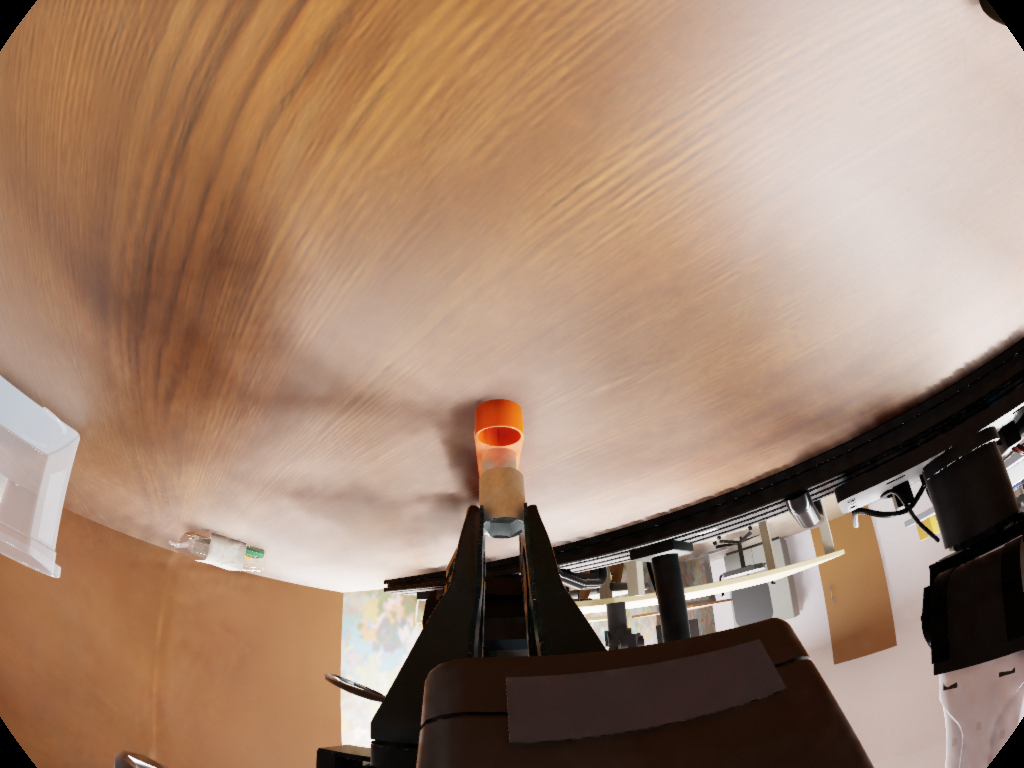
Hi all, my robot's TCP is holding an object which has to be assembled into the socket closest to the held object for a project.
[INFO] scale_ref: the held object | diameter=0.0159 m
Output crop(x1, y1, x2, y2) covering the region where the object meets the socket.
crop(400, 400, 580, 580)
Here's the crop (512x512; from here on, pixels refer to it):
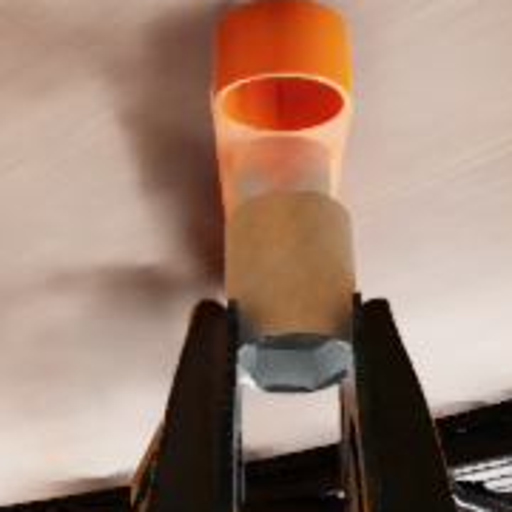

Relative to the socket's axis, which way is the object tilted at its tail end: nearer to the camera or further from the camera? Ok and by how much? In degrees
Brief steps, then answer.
If it were straight, the object would be seen about 69° from end-on
It's seen about 54° from end-on
Its tail end leans 69 - 54 = 15° nearer to the camera, so its leading end points further from the camera
So: 15 deg nearer

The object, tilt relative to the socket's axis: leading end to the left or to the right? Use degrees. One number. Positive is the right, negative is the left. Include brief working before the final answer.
Leading end at [288, 223]
20 mm back along its center line: [295, 361]
If it were straight, that would be at [292, 377]
The difference has a component of 3.1 px to the right
At about 8.52 px/mm, that's 3.1 / 8.52 = 0.4 mm
Its tail end leans asin(0.4 / 20) = 1° that way, so its leading end points to the left
So: -1
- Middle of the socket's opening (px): [282, 105]
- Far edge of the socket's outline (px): [282, 131]
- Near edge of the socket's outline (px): [281, 76]
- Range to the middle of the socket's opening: 15.8 cm
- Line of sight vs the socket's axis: 63 deg
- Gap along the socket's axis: 16.7 mm
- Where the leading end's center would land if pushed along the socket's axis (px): [286, 106]
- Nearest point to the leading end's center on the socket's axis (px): [284, 222]
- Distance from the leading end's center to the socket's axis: 0.6 mm
